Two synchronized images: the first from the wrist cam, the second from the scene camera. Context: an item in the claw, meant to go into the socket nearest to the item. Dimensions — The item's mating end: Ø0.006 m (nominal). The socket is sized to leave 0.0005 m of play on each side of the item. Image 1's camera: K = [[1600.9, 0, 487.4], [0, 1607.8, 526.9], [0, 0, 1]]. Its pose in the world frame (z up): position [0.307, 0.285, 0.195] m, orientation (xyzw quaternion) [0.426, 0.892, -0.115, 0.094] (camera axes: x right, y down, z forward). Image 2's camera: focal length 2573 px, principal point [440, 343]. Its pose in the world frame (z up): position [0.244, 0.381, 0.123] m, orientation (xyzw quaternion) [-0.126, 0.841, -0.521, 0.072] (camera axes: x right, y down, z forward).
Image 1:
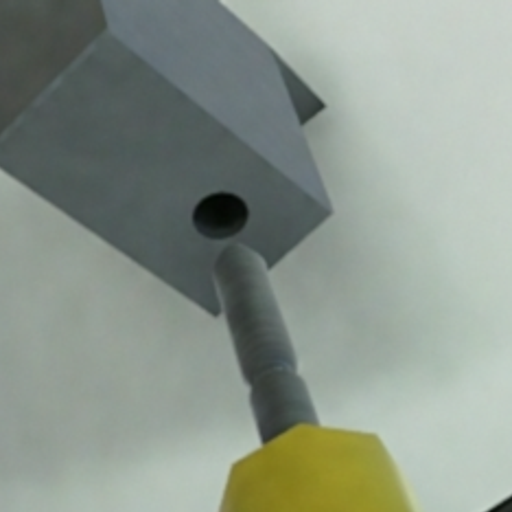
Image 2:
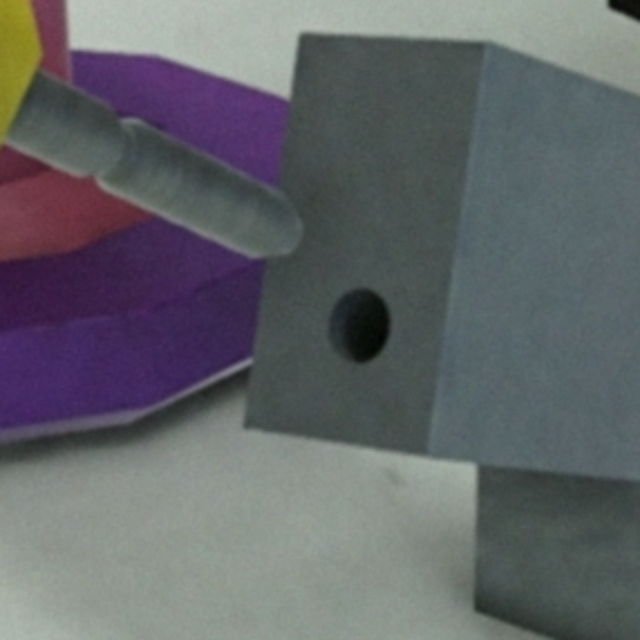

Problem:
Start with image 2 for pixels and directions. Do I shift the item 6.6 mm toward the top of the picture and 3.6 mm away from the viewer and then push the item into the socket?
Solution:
No. That move goes the wrong way. Tilt the item's tail end 8° toward the bottom of the picture and 4° away from the viewer, pivoting on its leading end. Shift the item 6.6 mm toward the bottom of the picture and 3.6 mm away from the viewer. Then slide it straight in.
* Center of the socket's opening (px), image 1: [220, 216]
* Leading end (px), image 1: [234, 255]
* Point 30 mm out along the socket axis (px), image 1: [269, 372]
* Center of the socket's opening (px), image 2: [359, 326]
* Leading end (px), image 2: [286, 235]
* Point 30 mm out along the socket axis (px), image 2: [149, 289]
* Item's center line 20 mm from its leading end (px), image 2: [157, 171]
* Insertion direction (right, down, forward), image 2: [0.55, 0.09, 0.83]
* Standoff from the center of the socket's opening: 17.9 mm
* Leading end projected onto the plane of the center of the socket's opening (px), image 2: [404, 260]
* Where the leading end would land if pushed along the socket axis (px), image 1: [206, 166]
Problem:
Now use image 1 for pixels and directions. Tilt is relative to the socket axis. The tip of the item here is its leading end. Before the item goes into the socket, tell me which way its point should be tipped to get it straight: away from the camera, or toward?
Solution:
Toward
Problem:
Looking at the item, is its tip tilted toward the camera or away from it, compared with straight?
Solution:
away
